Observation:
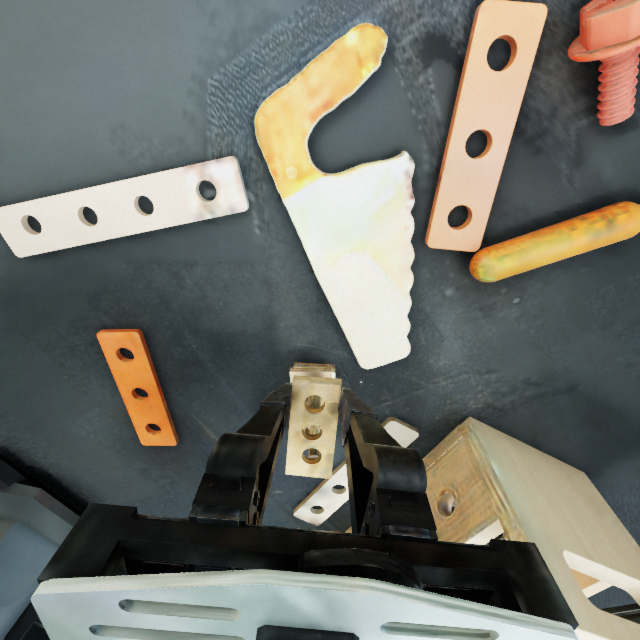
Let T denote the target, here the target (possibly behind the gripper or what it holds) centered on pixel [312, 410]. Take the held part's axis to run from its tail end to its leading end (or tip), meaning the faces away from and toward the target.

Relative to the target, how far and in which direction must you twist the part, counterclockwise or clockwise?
Twist it 6° counterclockwise.

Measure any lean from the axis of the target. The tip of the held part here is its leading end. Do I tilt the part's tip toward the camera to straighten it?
Yes.

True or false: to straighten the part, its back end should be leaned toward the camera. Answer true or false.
false

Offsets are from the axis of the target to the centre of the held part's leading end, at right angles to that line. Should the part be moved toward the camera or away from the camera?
away from the camera

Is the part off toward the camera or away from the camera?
toward the camera

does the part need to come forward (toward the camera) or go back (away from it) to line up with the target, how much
back, 14.1 mm
